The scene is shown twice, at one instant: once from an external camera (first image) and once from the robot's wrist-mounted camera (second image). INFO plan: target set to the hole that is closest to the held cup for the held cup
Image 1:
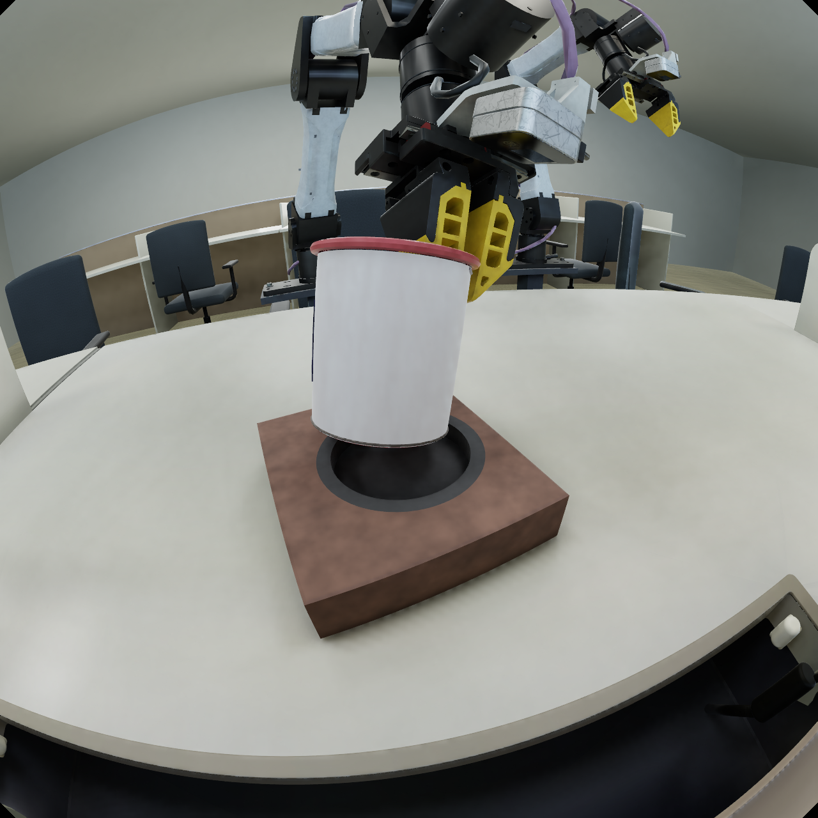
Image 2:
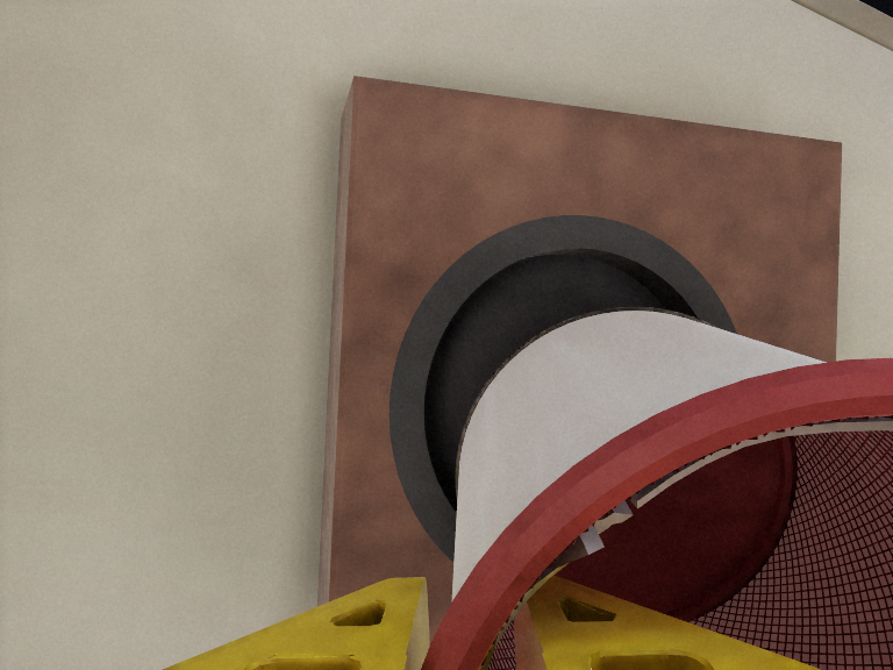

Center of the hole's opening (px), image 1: (400, 450)
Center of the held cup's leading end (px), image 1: (379, 423)
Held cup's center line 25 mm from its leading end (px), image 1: (383, 381)
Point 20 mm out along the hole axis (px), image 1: (398, 421)
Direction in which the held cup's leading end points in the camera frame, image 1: [-0.10, 0.96, 0.27]
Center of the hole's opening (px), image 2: (581, 409)
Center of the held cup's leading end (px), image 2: (625, 475)
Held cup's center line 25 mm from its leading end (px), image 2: (655, 518)
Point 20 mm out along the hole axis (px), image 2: (619, 416)
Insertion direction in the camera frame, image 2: [-0.24, 0.02, 0.97]
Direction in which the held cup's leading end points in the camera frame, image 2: [0.01, -0.16, 0.99]
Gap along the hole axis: 12.2 mm
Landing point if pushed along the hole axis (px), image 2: (601, 466)
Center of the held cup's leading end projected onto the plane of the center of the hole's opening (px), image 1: (381, 440)
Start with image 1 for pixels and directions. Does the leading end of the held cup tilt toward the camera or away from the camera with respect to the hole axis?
Toward
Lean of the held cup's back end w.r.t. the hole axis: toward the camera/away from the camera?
Away
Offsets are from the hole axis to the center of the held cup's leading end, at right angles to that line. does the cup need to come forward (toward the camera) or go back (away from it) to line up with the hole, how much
forward, 11.3 mm
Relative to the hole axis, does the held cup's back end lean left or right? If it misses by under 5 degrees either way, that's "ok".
Right
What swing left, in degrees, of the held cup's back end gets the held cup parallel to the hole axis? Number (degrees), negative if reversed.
9
